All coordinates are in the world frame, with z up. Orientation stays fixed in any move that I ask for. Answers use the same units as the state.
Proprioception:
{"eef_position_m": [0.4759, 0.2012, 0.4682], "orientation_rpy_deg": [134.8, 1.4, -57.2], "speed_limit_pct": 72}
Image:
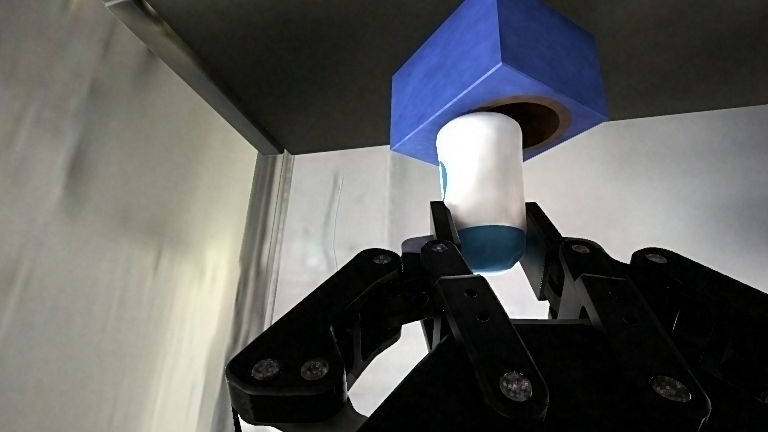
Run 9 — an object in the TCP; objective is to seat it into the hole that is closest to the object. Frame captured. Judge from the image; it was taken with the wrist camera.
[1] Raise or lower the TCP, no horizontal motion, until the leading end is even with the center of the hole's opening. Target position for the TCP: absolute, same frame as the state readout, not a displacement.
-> [0.4759, 0.2012, 0.4662]
